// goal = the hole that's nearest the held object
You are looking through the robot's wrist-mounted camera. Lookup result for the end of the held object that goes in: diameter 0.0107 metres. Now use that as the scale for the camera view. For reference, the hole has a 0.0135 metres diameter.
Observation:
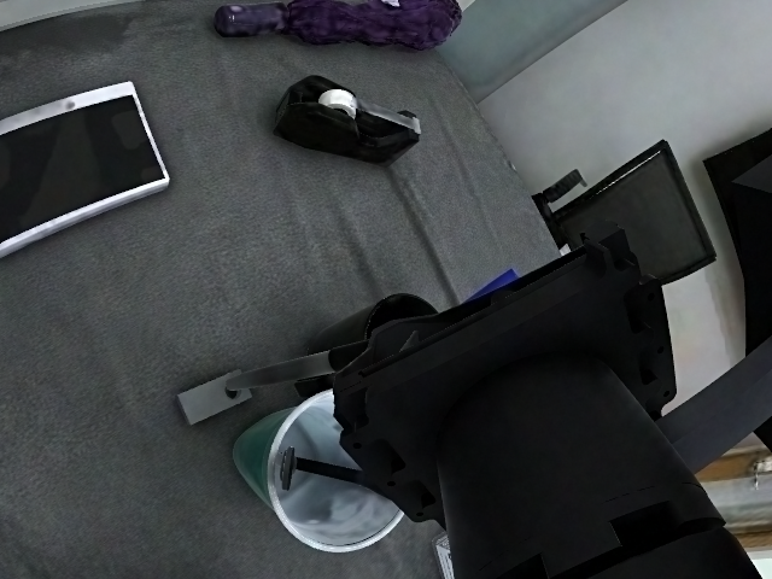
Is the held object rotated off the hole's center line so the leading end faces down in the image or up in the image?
Down
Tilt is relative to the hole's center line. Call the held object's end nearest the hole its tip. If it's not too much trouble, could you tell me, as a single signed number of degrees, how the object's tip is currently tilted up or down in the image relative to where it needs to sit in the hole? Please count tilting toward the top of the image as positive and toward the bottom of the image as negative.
-7°
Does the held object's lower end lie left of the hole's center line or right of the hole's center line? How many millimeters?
Left, 5 mm
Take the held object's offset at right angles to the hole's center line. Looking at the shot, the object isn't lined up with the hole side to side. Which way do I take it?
Right
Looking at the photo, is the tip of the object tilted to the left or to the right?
To the left.
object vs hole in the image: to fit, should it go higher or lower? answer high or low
low
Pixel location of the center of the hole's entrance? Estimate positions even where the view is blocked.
(233, 390)
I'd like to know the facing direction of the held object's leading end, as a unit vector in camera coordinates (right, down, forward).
[-0.81, 0.31, 0.50]
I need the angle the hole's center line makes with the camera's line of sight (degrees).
14 degrees
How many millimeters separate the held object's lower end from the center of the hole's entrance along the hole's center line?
Unclear from nearly end-on: about 0 to 26 mm. A look from the side would settle it.
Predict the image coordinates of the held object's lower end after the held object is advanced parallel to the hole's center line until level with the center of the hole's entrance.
(226, 385)
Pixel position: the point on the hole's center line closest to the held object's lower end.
(236, 389)
